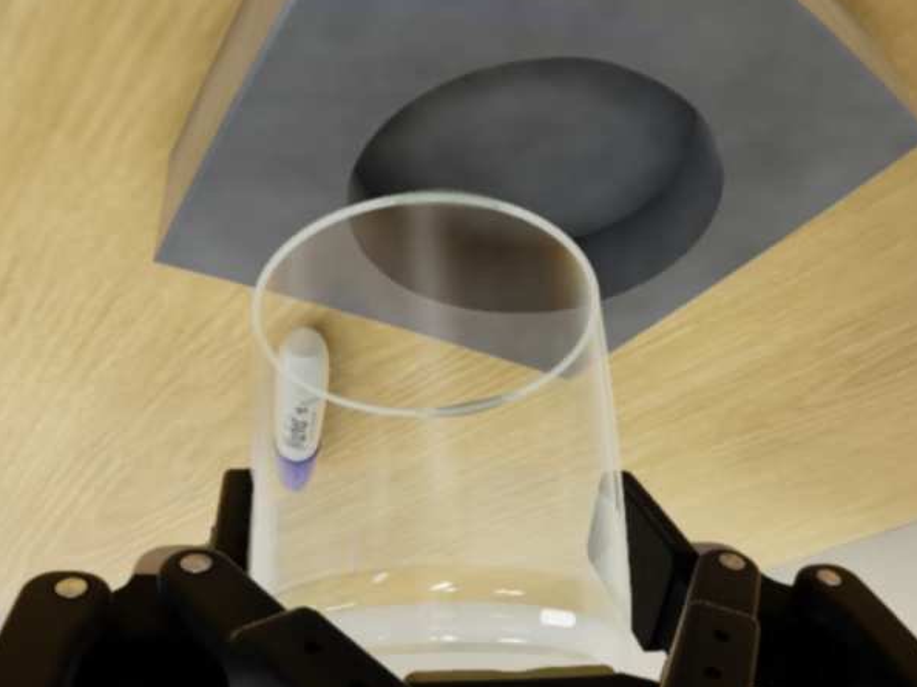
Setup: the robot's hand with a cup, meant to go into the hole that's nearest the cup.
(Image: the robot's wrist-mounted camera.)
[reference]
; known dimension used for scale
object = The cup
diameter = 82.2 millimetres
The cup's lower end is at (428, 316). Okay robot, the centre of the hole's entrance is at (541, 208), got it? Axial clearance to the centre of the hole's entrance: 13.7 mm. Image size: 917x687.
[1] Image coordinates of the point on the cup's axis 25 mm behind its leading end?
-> (433, 406)
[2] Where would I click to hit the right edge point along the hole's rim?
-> (725, 195)
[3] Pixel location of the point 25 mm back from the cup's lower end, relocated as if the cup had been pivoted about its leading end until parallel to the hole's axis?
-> (433, 412)
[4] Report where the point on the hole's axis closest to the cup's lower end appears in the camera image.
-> (550, 257)
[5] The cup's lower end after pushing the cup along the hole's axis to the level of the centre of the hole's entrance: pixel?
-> (424, 270)
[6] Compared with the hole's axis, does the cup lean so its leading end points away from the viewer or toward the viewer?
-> away
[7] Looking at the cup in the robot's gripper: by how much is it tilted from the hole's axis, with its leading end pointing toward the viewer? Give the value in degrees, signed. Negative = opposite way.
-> -6
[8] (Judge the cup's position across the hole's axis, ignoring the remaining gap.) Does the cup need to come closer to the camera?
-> Yes.
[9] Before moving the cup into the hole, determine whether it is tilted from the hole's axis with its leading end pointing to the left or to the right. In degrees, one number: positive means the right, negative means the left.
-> -1
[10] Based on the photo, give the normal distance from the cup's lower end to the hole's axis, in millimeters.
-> 35
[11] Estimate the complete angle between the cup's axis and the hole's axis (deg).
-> 6
